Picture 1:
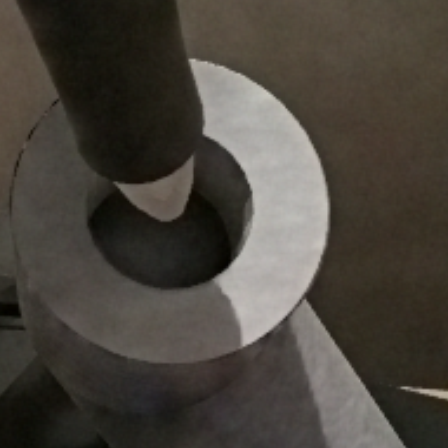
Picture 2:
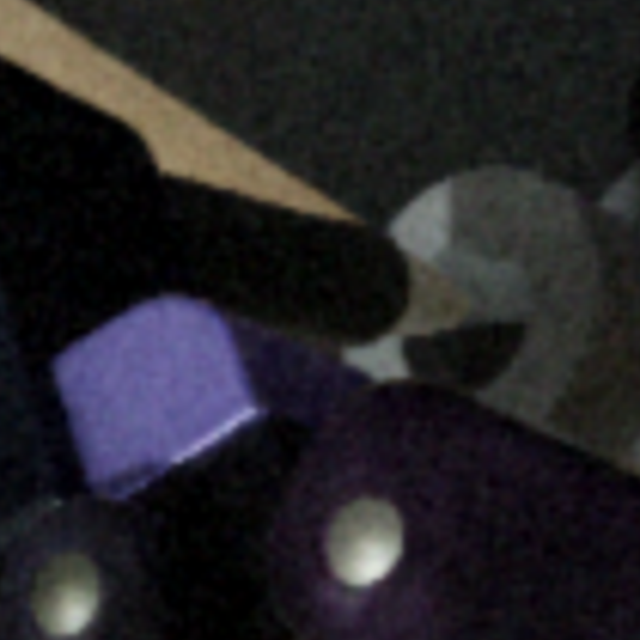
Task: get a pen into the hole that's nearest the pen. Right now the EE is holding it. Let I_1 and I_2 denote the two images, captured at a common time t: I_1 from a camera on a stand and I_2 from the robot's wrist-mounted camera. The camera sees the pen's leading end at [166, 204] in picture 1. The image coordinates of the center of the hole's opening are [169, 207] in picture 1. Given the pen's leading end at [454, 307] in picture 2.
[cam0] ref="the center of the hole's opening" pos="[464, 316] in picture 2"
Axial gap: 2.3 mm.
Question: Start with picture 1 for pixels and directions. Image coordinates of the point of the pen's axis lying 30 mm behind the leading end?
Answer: [113, 58]
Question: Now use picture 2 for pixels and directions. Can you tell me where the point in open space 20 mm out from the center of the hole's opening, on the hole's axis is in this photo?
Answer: [329, 257]
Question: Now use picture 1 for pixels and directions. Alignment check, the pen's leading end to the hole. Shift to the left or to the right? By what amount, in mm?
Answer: Right, 0.3 mm
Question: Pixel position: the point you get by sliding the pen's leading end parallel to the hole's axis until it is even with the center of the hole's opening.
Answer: [165, 210]
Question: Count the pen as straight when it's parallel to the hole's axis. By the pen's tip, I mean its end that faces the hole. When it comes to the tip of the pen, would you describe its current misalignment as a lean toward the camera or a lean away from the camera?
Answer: Toward
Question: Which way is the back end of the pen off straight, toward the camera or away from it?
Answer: Away from the camera, by 4°.
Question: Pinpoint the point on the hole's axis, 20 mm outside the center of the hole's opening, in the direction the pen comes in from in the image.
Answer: [187, 147]
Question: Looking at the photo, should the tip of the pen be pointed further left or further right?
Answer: It should be pointed further left.
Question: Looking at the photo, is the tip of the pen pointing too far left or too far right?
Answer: It's pointing too far right.
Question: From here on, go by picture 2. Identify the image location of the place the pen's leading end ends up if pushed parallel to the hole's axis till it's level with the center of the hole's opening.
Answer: [468, 313]
